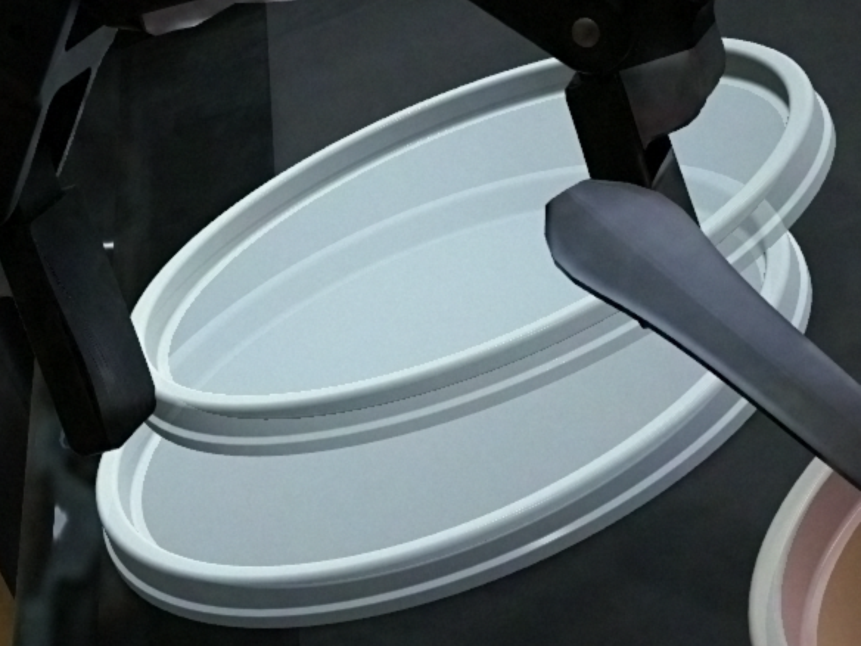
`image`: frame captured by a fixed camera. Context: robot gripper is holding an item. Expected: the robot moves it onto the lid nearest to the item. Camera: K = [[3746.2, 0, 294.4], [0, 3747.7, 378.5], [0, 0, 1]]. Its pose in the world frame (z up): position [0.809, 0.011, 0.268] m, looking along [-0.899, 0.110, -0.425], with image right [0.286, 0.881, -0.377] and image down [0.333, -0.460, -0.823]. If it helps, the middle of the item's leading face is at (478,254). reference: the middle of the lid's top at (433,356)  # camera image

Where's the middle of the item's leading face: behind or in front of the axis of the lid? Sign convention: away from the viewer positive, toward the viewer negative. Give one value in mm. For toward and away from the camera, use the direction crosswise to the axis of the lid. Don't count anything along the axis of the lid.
11
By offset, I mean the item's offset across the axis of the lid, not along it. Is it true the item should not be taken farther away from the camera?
Yes
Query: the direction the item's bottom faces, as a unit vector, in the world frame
[0.06, -0.02, -1.00]
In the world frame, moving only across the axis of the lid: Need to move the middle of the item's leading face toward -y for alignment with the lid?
Yes
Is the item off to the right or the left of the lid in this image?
The right
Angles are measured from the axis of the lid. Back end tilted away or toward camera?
away
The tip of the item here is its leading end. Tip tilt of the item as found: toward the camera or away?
As found, the tip is tilted 4° toward the camera.
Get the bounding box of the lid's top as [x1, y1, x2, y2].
[91, 159, 787, 580]
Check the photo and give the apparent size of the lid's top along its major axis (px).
746
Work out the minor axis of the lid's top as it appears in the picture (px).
322
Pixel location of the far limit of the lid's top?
(378,219)
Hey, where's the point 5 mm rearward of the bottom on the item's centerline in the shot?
(466,227)
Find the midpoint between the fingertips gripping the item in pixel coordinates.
(416,453)
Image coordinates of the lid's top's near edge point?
(500,521)
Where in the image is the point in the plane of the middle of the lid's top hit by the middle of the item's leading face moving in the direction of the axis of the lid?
(496,297)
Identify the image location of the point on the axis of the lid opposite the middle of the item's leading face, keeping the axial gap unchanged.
(414,313)
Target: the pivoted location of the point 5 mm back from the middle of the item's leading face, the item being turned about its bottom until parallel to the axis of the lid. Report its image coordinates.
(466,228)
